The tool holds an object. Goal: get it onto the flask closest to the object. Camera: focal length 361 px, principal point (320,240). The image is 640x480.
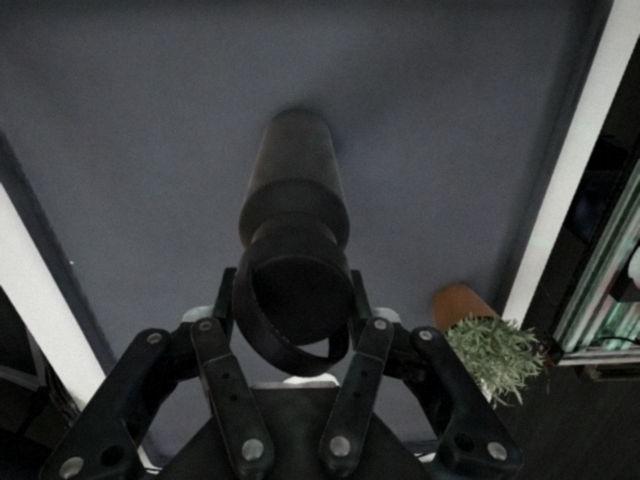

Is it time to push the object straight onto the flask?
No. Move the object 0.004 m further from the camera. Then slide it straight on.
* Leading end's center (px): (294,275)
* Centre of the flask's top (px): (293,266)
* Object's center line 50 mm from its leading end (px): (294,350)
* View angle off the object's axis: 38.6°
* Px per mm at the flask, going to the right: 1.7
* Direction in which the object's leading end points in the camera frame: [-0.06, -0.54, 0.84]
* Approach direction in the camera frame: [-0.05, -0.54, 0.84]
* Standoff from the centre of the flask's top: 0.013 m
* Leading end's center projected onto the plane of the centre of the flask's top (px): (294,261)
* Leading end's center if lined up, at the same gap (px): (293,280)
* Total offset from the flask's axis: 0.004 m
